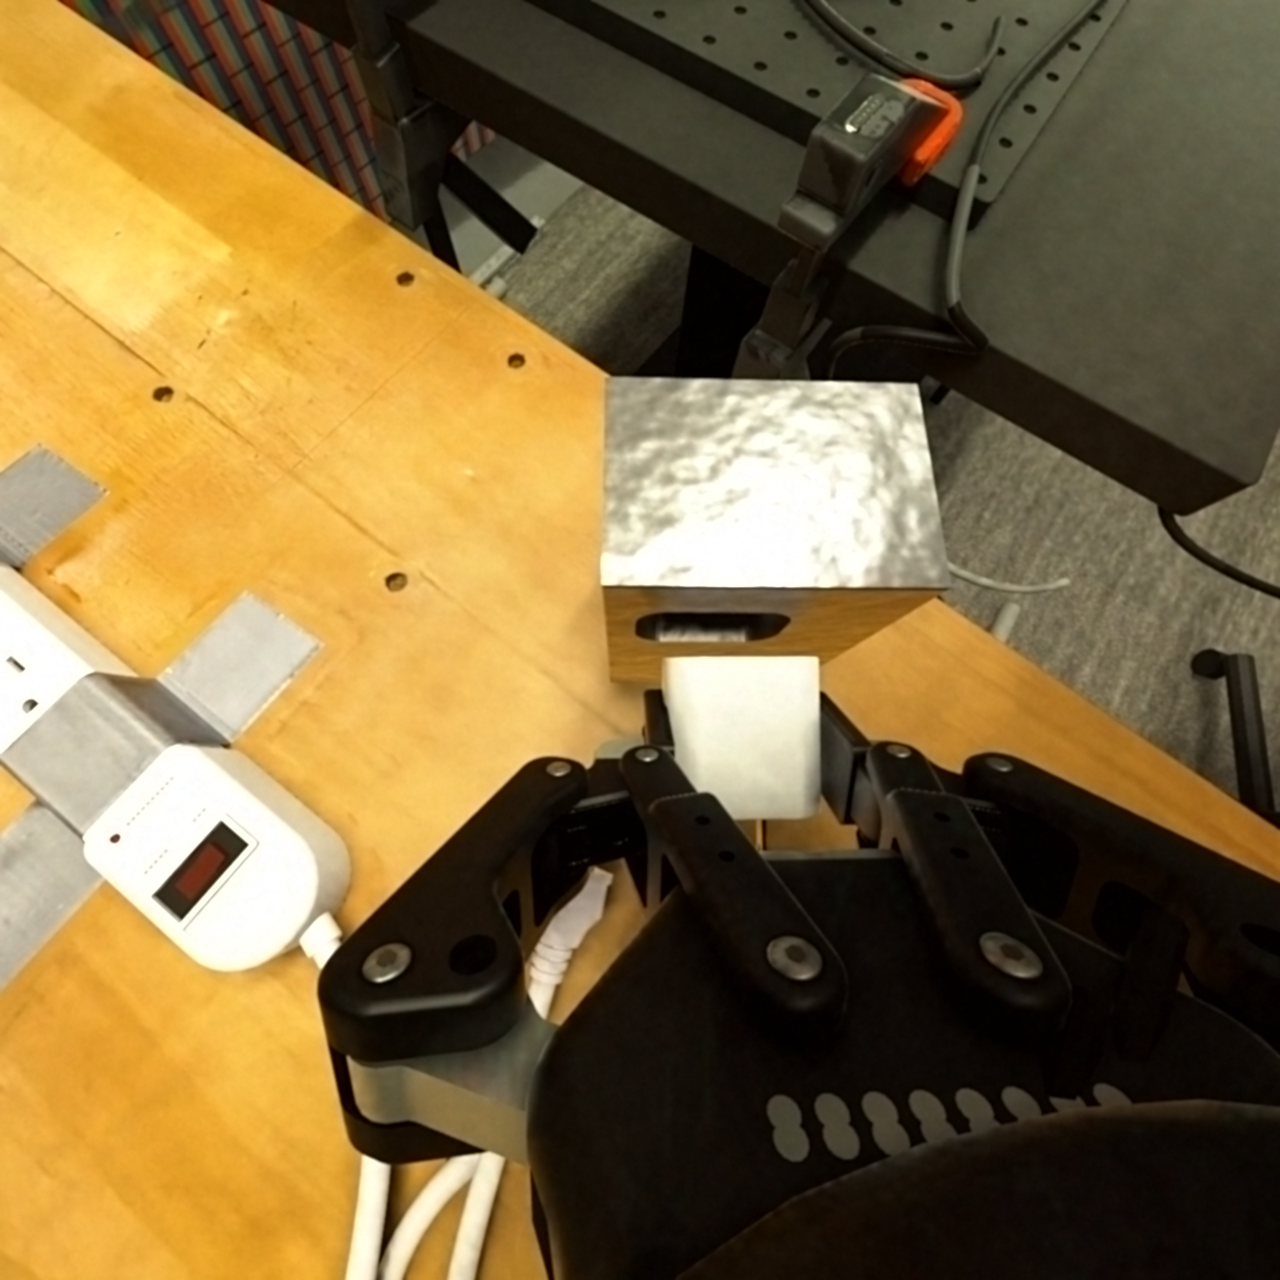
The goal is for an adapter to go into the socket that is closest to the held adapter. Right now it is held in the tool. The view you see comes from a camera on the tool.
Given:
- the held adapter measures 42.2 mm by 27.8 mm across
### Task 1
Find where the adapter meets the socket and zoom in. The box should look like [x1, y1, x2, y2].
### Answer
[570, 530, 960, 920]
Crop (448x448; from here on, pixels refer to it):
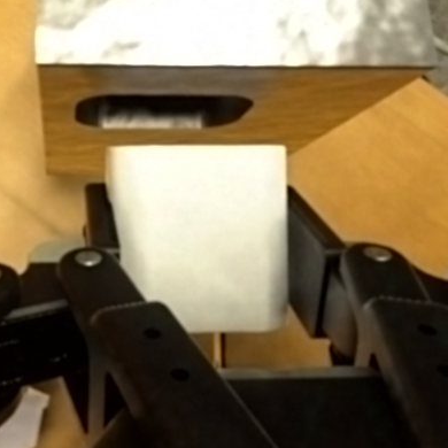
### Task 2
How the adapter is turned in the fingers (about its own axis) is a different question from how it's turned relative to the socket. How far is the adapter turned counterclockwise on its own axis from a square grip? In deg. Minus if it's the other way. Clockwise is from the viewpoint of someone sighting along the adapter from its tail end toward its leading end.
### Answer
1
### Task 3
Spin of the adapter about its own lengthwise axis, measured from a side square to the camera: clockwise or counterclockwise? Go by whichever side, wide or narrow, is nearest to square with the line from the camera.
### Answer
Clockwise
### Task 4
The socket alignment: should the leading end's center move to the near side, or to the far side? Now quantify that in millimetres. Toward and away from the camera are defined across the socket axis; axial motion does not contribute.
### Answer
Far side, 0.1 mm
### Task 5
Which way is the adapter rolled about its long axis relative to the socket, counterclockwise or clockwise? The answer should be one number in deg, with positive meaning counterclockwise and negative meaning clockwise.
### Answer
2
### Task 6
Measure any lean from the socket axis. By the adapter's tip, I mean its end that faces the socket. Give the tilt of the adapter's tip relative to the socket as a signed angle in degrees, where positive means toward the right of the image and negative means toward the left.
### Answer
+2°
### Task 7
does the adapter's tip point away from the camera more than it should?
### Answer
no
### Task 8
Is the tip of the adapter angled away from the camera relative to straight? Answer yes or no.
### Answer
no
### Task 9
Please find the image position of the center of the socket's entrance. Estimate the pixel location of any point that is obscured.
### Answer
(160, 112)
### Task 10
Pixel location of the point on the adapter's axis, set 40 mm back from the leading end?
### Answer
(193, 309)
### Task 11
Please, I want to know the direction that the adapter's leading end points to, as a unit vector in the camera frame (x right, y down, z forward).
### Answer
[0.00, -1.00, 0.04]
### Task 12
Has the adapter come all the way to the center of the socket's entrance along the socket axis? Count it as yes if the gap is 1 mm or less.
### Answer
No
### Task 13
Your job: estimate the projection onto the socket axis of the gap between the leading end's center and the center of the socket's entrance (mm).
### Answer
9.1 mm
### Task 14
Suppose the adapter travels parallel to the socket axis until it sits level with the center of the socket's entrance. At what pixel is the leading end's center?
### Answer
(189, 111)
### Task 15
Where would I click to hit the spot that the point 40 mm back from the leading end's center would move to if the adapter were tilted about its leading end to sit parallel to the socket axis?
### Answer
(201, 314)
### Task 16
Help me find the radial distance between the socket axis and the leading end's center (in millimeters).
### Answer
7.3 mm
